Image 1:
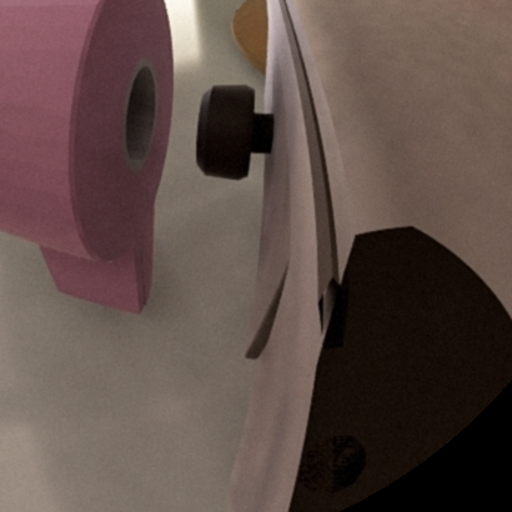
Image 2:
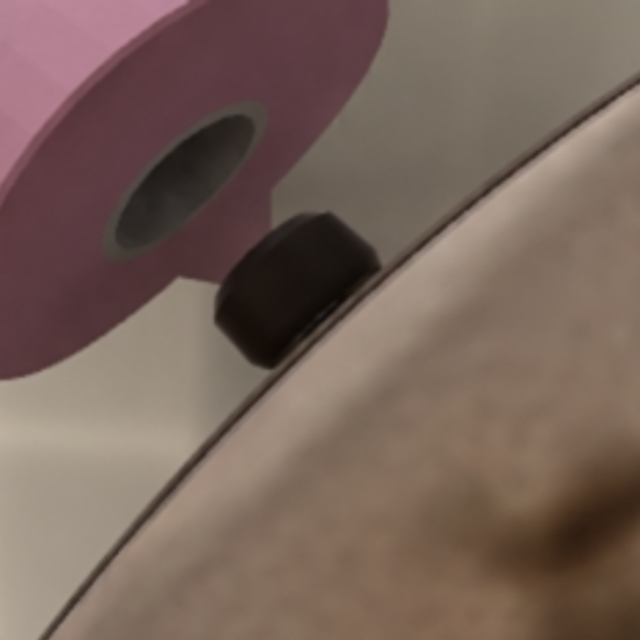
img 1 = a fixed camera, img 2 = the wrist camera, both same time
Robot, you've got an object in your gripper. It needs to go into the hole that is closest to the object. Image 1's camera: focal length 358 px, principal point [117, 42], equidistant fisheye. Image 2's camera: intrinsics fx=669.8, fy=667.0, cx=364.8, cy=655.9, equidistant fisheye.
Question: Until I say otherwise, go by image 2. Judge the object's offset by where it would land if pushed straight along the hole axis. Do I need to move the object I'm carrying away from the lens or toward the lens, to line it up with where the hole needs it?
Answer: I need to move it toward the lens.
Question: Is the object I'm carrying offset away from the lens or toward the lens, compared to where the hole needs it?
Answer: It's offset away from the lens.
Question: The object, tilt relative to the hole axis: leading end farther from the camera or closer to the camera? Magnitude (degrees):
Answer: 0°
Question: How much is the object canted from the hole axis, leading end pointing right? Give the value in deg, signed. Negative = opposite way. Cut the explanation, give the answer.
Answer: 0
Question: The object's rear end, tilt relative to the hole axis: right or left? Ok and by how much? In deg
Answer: 0°
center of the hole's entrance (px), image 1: [142, 115]
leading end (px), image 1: [201, 129]
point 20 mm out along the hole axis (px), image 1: [231, 122]
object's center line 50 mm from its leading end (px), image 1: [416, 134]
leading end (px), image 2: [262, 257]
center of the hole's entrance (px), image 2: [186, 183]
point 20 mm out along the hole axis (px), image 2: [300, 288]
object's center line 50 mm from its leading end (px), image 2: [531, 539]
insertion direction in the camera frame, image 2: [-0.68, -0.65, -0.33]
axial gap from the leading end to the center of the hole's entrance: 14 mm
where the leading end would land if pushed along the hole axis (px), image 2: [187, 189]
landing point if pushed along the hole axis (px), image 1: [142, 124]
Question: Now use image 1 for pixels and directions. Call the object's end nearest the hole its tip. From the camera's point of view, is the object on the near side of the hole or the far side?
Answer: The far side.
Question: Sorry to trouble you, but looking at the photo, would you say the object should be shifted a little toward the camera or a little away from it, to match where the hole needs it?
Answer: toward
